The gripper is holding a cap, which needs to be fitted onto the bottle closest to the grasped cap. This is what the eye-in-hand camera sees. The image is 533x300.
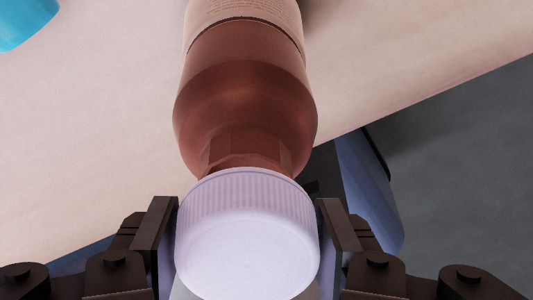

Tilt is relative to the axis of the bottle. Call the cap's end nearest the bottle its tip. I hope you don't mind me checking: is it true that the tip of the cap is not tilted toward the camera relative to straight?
Yes
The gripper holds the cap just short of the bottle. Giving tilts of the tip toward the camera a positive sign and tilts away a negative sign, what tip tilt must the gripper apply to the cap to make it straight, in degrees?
+2°
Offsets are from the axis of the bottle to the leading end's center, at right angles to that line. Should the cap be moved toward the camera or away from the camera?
away from the camera
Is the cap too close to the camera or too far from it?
Too close
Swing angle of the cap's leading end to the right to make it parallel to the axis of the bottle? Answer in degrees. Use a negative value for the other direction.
0
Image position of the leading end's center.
[246, 218]
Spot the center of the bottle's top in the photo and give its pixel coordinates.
[245, 190]
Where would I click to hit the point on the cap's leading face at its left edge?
[178, 217]
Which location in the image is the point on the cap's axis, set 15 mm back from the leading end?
[246, 255]
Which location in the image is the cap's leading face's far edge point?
[246, 264]
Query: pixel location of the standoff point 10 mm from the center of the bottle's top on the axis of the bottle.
[245, 210]
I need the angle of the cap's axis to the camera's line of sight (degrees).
43°
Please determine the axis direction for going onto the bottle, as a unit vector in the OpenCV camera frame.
[-0.02, -0.62, 0.79]
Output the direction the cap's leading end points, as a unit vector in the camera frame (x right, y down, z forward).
[-0.02, -0.59, 0.81]
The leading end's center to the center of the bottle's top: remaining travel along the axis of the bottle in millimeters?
30 mm
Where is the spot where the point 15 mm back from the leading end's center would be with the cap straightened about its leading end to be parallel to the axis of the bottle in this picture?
[246, 256]
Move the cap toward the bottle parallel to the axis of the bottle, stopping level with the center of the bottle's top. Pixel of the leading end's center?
[247, 155]
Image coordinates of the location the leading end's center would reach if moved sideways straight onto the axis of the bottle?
[245, 254]
